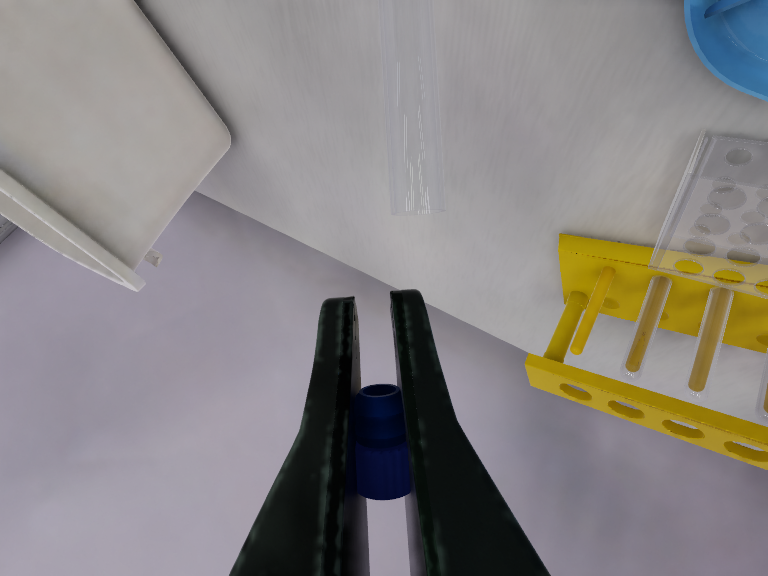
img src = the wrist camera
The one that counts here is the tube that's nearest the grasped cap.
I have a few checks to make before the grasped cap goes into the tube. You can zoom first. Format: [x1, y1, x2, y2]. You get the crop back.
[20, 60, 480, 520]
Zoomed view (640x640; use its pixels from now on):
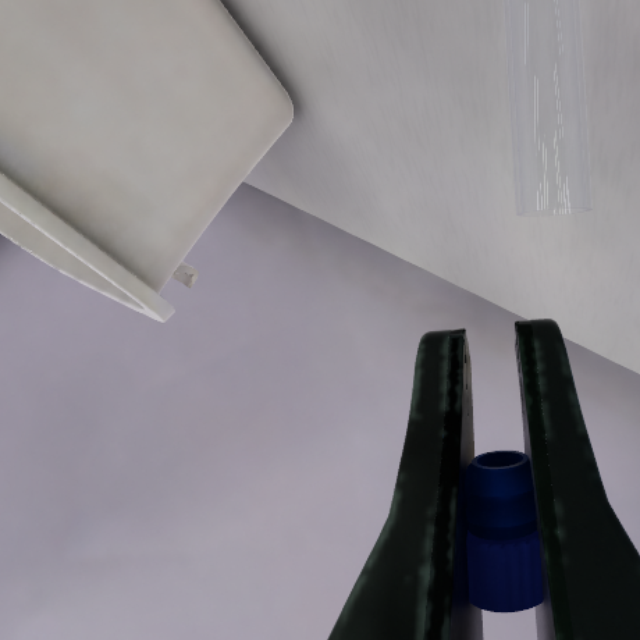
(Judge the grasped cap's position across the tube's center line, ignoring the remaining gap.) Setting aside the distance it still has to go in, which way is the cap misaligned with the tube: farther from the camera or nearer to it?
Nearer
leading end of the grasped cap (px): (500, 459)
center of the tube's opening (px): (554, 212)
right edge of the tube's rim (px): (587, 209)
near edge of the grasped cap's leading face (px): (498, 472)
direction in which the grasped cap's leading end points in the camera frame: [-0.07, -0.99, -0.09]
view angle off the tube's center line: 85°
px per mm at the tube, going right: 6.4
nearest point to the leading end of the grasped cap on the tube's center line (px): (566, 421)
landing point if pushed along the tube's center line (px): (482, 204)
